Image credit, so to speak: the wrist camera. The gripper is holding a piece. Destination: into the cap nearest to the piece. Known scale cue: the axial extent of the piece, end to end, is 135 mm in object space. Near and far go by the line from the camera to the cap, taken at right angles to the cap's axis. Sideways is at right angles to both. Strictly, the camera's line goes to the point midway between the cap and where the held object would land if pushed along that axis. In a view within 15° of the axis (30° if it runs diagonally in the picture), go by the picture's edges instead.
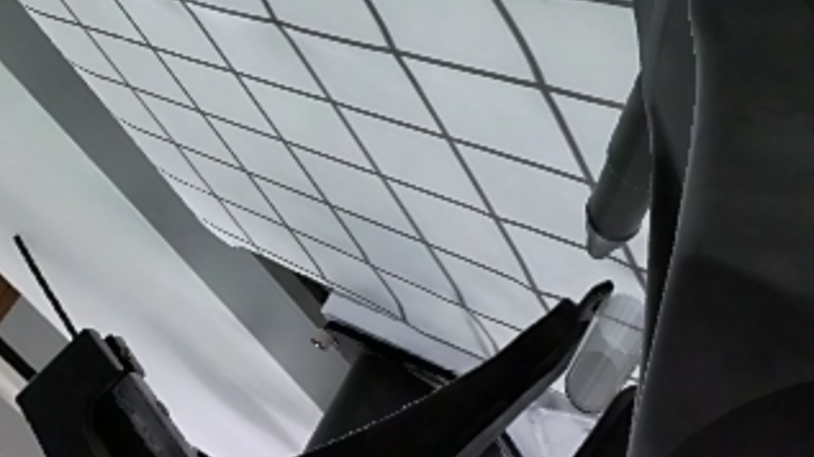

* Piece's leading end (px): [596, 249]
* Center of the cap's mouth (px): [626, 324]
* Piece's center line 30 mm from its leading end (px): [630, 177]
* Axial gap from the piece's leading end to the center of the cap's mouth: 7 mm
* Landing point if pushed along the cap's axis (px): [590, 263]

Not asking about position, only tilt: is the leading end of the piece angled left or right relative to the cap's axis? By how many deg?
0°

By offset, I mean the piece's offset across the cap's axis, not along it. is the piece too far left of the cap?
yes

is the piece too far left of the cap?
yes

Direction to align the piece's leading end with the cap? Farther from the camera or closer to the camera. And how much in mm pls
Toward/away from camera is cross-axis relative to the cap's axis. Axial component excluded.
Closer, 5 mm

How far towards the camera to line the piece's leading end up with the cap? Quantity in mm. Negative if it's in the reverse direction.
5

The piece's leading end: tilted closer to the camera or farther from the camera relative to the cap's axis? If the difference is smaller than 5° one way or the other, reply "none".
none
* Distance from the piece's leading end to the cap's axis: 11 mm
